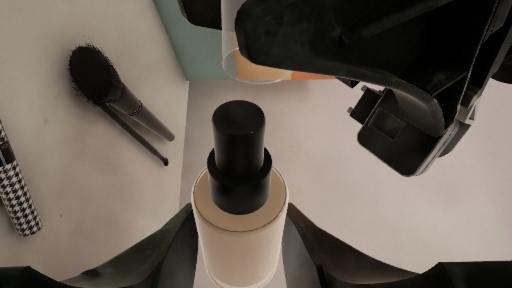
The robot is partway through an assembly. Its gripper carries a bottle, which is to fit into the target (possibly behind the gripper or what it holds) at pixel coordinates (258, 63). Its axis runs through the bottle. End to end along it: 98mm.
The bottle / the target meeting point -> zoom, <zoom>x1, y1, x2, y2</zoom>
<zoom>90, 0, 340, 250</zoom>
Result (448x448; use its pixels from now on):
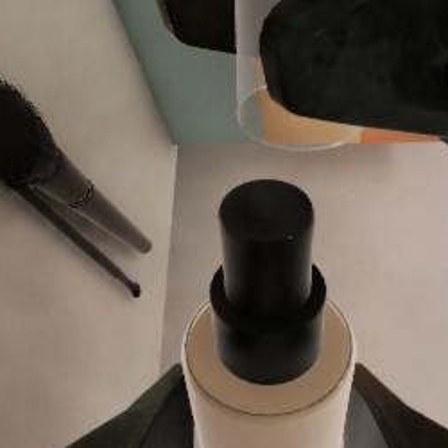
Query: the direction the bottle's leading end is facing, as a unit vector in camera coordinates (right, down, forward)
[0.02, -0.68, -0.73]
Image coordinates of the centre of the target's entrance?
(301, 113)
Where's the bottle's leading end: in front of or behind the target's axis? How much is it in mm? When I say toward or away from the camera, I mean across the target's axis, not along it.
In front, 14.8 mm
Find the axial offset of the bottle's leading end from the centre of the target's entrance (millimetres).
8.6 mm
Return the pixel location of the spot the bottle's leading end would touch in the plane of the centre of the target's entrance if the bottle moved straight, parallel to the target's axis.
(265, 163)
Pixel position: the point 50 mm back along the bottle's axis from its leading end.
(269, 371)
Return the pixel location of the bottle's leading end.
(266, 206)
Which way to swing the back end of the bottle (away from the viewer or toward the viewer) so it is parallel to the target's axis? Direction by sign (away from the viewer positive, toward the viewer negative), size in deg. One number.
-2
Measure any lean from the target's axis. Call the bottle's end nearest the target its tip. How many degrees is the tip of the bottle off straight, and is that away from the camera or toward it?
2°, toward the camera
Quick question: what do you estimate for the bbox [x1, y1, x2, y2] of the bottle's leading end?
[217, 175, 315, 241]
